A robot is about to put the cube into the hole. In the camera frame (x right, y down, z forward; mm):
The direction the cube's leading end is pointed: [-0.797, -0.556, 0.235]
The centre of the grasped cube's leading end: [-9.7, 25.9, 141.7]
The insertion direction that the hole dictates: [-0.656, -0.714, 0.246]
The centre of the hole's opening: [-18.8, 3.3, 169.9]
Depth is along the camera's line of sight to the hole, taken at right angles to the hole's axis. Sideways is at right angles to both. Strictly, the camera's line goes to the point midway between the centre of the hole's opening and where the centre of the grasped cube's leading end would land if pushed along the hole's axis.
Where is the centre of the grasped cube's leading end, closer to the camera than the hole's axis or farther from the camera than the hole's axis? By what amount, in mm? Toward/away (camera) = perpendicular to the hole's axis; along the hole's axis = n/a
20.4 mm closer
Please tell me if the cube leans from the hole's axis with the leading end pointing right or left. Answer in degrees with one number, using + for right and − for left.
-12
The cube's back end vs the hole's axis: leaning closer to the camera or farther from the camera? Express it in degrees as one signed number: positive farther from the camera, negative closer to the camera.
-1
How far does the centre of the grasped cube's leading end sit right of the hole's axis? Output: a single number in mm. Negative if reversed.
-11.4
